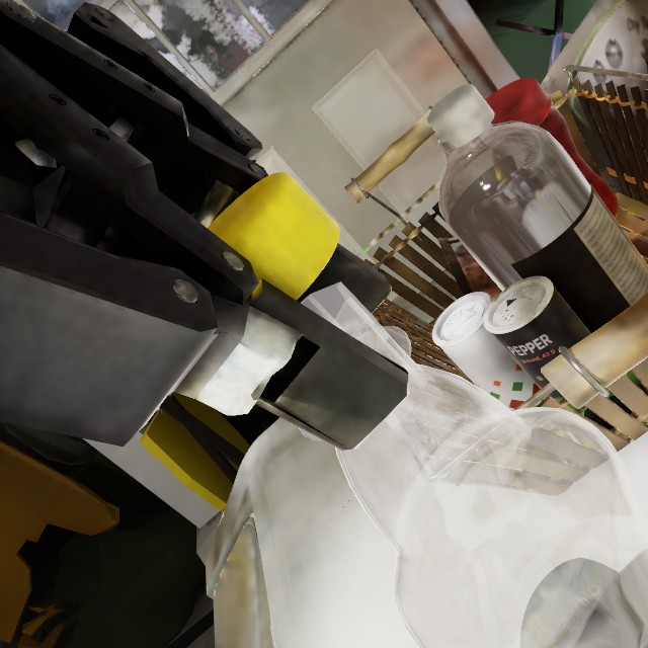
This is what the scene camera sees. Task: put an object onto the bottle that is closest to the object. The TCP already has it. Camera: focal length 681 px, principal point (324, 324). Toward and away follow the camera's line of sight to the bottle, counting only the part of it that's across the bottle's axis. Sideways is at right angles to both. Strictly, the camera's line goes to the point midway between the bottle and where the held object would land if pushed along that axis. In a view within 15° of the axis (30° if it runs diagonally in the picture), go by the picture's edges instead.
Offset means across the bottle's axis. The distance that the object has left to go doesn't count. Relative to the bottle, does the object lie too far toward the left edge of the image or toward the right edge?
It lies too far toward the right edge.

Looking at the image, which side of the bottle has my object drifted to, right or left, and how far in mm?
Right, 5 mm

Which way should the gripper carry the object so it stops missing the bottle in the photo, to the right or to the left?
It should carry it to the left.
